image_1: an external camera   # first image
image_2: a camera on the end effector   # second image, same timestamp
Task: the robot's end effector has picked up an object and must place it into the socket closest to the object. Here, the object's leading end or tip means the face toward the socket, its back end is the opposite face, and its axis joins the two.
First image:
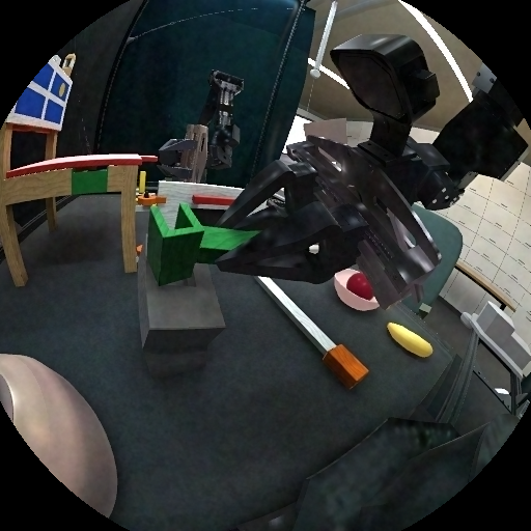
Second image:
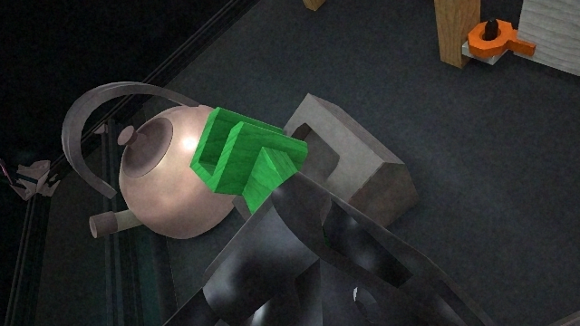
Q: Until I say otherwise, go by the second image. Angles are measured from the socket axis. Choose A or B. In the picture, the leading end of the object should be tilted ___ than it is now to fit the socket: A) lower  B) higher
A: B
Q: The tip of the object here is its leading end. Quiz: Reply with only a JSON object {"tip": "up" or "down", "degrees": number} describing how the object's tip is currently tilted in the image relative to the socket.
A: {"tip": "down", "degrees": 7.2}
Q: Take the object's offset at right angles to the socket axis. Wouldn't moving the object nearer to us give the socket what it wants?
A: Yes
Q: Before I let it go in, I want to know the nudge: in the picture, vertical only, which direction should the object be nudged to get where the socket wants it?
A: Down
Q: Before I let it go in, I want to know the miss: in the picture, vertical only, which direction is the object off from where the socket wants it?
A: Up
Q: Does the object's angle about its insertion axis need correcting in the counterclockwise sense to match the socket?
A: No.
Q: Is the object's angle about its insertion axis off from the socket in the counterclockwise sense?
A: Yes.
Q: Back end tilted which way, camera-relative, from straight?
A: Away from the camera.
